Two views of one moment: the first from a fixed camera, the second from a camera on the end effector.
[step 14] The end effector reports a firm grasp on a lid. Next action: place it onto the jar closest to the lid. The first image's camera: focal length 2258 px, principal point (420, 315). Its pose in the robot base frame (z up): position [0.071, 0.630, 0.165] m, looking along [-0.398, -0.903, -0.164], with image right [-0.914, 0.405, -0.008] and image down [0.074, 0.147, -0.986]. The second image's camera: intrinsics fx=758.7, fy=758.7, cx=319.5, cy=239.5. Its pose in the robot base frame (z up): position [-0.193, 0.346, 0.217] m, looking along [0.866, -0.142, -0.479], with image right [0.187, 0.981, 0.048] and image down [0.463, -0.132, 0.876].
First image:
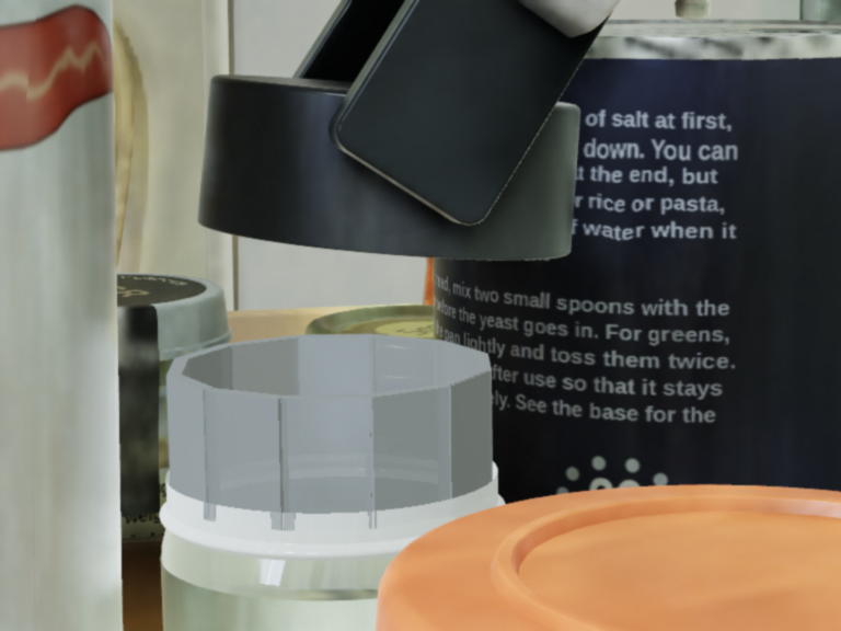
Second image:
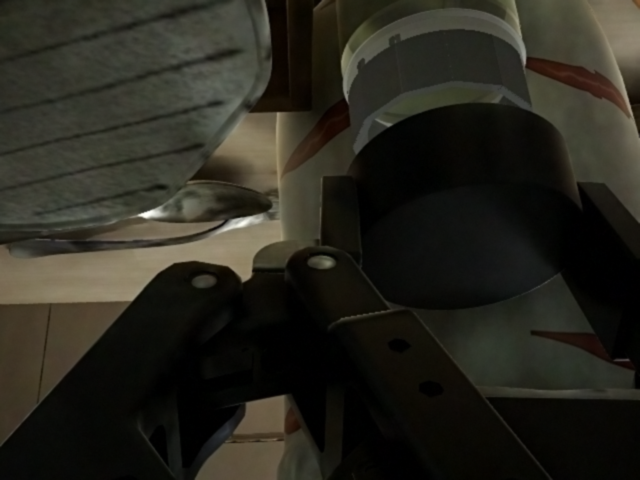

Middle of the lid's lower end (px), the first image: (383, 237)
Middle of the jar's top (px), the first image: (329, 362)
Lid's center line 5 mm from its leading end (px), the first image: (386, 200)
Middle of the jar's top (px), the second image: (444, 141)
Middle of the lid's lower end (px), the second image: (454, 180)
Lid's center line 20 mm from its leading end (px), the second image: (466, 255)
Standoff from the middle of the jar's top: 16.4 mm
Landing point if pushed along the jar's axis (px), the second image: (444, 121)
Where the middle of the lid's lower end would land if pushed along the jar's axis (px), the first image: (385, 357)

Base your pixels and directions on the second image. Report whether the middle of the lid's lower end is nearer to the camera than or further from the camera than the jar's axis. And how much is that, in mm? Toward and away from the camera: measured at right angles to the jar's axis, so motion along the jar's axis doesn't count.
Nearer, 7.9 mm

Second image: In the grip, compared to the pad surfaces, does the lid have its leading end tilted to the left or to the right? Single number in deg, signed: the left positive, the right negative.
2.3

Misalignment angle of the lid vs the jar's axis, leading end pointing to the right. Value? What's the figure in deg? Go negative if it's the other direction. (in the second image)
-0.5

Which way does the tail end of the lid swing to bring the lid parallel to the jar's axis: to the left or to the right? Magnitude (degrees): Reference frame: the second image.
Left, 0.5°

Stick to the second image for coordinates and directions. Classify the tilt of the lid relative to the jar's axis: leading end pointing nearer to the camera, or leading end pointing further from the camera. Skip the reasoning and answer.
Further

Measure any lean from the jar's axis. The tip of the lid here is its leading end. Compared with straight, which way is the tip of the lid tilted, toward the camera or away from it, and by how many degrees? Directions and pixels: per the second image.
Away from the camera, 5.8°

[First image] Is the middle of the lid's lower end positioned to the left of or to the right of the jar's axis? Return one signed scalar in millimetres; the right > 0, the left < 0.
7.5

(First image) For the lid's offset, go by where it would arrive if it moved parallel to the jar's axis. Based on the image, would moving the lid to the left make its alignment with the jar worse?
No
